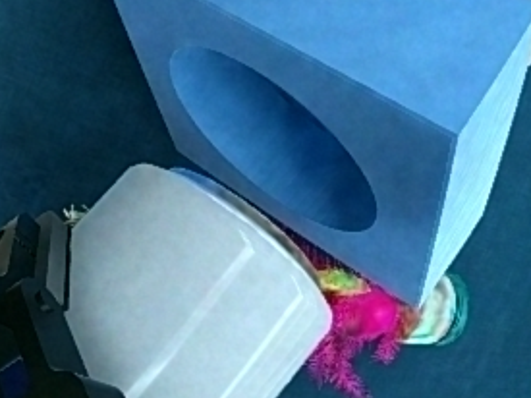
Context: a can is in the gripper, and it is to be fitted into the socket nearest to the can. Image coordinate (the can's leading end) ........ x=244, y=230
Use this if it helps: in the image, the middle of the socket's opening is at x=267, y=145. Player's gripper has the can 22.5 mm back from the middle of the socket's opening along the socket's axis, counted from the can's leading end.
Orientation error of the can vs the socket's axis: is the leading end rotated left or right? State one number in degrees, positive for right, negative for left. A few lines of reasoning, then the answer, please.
Leading end at x=244, y=230
30 mm back along its center line: x=169, y=318
If it were straight, that would be at x=167, y=316
The difference has a component of 3.4 px right
At about 3.99 px/mm, that's 3.4 / 3.99 = 0.9 mm
Its back end leans asin(0.9 / 30) = 2° that way, so its leading end points left
Final answer: -2
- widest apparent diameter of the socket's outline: 262 px
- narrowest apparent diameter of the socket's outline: 91 px
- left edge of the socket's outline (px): x=169, y=60
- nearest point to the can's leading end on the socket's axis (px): x=213, y=205
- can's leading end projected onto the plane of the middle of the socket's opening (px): x=297, y=169
